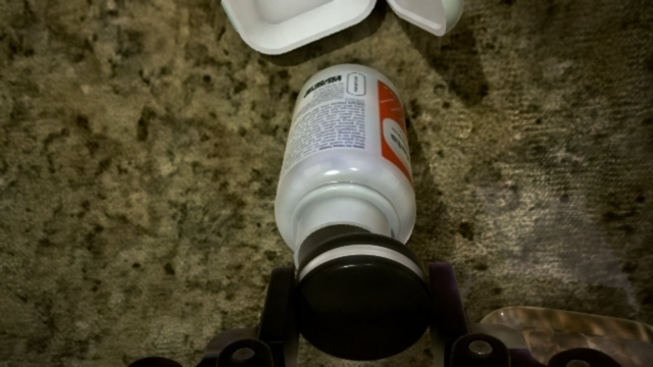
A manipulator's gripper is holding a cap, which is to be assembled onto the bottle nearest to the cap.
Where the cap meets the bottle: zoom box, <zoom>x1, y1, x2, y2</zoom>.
<zoom>270, 130, 500, 360</zoom>
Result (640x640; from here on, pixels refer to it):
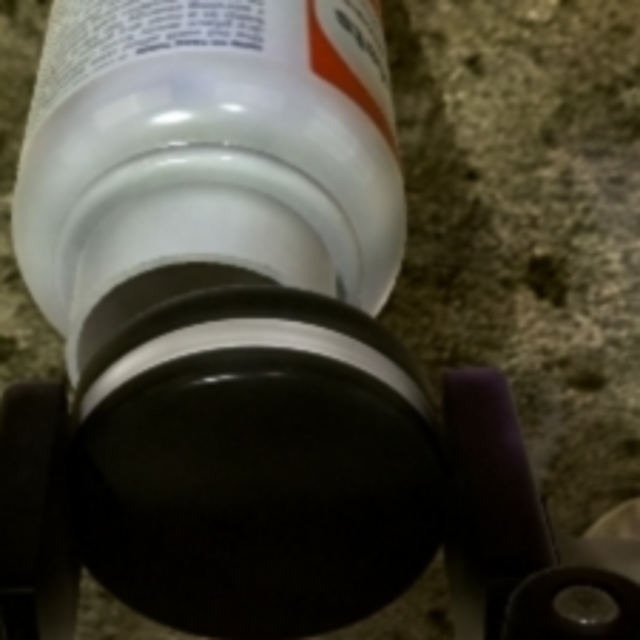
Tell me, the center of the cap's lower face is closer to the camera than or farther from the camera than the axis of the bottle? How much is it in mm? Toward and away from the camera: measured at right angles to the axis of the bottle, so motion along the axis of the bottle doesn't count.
0 mm
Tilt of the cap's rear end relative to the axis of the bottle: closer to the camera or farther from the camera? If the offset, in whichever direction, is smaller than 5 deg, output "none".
none
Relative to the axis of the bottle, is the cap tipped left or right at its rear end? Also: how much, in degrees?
right, 1 deg
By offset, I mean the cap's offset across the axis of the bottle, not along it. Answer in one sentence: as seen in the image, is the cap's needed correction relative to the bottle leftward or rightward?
Its needed correction is leftward.
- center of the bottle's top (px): (201, 362)
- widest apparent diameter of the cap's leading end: 365 px
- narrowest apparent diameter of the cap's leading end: 268 px
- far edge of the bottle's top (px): (201, 461)
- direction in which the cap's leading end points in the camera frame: [0.04, -0.56, 0.83]
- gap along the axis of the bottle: 10 mm
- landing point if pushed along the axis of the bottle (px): (253, 361)
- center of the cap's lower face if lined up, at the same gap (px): (199, 424)
